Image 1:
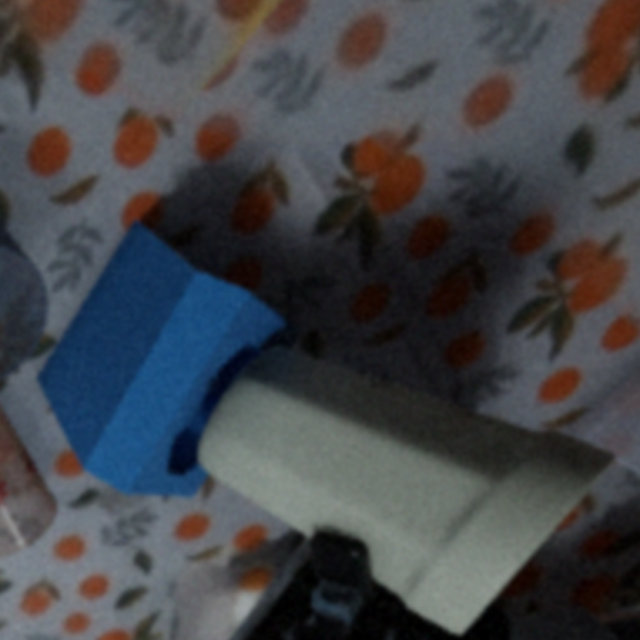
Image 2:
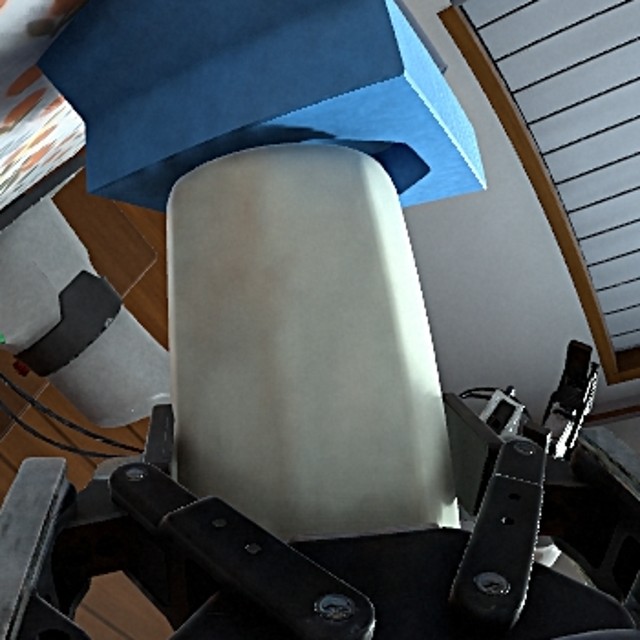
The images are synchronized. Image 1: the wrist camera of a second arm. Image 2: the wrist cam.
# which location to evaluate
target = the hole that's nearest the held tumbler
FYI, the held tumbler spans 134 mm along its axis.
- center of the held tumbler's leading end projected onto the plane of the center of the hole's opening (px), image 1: x=231, y=405
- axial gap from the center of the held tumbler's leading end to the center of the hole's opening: 2.6 mm
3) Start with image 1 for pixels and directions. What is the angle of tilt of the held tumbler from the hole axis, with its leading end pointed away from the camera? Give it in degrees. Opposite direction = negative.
0
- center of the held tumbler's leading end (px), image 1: x=236, y=407
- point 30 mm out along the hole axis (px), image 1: x=271, y=441
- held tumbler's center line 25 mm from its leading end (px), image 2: x=287, y=264
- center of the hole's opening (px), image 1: x=214, y=413
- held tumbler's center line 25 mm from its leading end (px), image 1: x=283, y=429
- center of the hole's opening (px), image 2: x=320, y=184
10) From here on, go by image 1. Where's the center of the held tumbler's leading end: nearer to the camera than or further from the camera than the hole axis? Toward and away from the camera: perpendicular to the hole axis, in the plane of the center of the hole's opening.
further
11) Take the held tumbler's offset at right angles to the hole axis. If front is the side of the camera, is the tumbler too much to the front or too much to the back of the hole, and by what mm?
Too much to the back, 17.3 mm.
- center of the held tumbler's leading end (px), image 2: x=276, y=184
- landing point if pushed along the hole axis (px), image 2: x=275, y=175
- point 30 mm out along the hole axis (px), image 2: x=332, y=274
